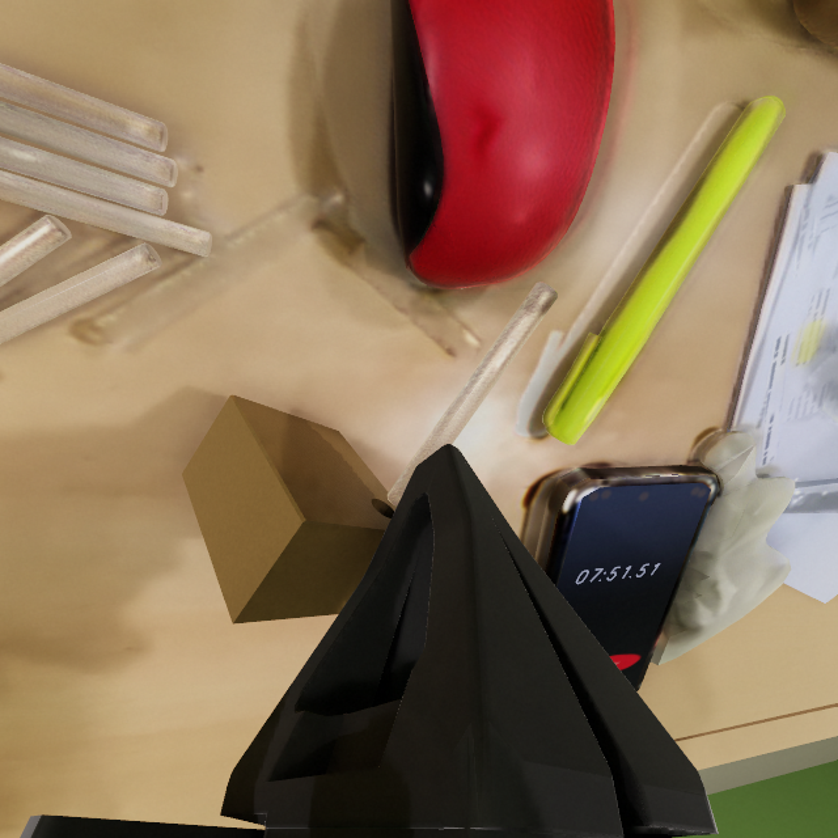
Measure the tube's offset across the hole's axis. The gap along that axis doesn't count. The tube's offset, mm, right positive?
1.7 mm
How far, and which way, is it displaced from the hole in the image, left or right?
1.7 mm right
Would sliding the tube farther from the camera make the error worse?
Yes
